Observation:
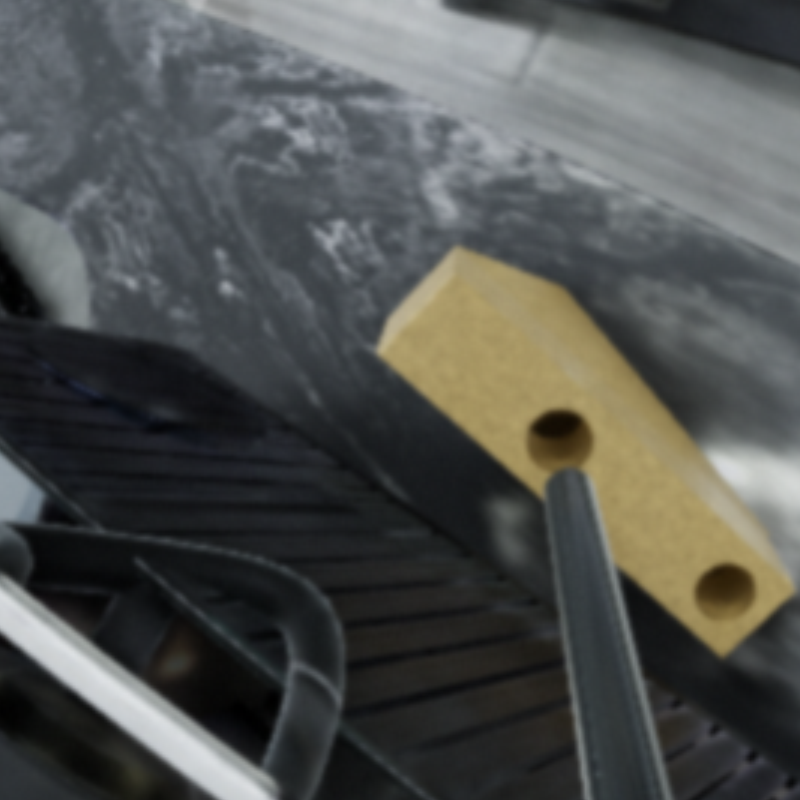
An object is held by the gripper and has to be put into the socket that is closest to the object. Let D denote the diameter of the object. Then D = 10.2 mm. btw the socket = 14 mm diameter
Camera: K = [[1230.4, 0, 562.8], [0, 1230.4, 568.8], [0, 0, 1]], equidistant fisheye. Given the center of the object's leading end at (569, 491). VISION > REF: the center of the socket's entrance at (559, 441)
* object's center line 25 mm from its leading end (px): (578, 539)
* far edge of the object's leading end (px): (573, 515)
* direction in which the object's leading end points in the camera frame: [-0.06, -0.40, 0.91]
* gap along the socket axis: 11.3 mm
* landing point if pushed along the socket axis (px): (565, 472)
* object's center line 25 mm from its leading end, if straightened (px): (578, 540)
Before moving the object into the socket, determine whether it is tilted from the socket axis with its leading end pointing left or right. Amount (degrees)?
0°
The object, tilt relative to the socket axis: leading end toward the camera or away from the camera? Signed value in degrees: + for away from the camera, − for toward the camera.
0
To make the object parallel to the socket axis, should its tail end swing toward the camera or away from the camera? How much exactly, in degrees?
0°
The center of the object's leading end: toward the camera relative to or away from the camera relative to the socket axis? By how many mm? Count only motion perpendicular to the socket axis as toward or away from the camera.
6.9 mm away
